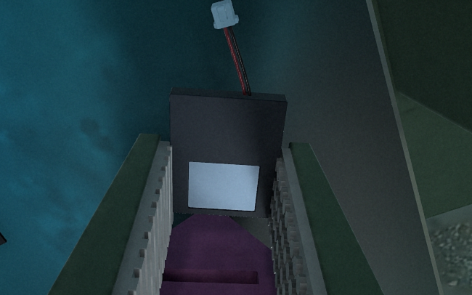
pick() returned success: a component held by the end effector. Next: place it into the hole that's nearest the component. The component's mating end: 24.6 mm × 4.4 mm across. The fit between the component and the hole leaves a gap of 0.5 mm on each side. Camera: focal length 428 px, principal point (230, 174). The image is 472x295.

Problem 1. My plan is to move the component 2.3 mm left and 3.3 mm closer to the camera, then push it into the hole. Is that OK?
Not yet. Swing the component's rear end 9 degrees farther from the camera, pivoting on its leading end. Then make that move, and push it straight in.
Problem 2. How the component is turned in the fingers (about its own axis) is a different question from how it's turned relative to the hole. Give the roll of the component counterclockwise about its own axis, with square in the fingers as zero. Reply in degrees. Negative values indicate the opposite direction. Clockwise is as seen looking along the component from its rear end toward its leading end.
-1
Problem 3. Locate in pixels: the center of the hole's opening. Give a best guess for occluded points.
(208, 276)
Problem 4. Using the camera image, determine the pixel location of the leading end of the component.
(221, 210)
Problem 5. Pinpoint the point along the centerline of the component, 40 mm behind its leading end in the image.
(231, 48)
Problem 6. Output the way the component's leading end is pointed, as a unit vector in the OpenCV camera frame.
[-0.07, 0.85, 0.52]
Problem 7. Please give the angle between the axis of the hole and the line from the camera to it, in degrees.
54 degrees
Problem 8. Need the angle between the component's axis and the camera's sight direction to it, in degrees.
54 degrees
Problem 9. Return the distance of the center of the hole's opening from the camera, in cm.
11.3 cm
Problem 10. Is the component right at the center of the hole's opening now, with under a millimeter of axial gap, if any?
no
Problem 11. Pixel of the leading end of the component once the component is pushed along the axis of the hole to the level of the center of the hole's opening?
(217, 268)
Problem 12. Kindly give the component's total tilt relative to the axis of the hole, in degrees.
9 degrees
